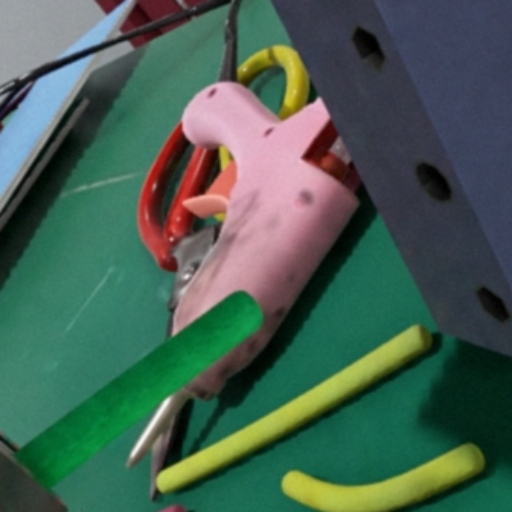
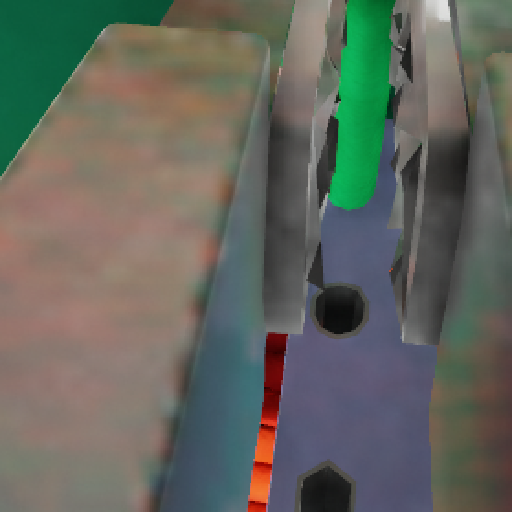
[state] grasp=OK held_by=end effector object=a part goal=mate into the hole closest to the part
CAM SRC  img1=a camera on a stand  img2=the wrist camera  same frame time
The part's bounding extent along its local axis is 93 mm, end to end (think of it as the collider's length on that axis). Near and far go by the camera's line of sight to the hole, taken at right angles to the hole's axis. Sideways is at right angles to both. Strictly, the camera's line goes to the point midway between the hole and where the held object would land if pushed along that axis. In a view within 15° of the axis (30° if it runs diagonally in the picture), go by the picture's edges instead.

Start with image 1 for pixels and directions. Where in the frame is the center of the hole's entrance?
(433,182)

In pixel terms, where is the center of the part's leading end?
(254,303)

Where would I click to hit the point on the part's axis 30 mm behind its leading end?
(70,443)

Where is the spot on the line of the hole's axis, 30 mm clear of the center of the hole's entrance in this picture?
(285,296)

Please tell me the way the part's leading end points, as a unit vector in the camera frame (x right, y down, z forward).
[0.75, -0.53, 0.41]

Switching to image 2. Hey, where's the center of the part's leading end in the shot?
(349,191)

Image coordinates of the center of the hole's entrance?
(339,308)

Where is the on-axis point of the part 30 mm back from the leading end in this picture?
(361,22)

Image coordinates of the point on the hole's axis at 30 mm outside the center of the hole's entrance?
(350,196)

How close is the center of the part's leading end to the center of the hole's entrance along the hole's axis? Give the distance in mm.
34.5 mm

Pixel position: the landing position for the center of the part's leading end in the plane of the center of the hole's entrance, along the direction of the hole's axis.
(337,323)

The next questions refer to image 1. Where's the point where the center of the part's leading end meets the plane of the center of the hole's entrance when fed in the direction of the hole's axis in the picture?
(428,170)

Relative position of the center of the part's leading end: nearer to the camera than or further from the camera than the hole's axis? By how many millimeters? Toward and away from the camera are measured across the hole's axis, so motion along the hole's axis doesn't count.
Nearer, 1.1 mm
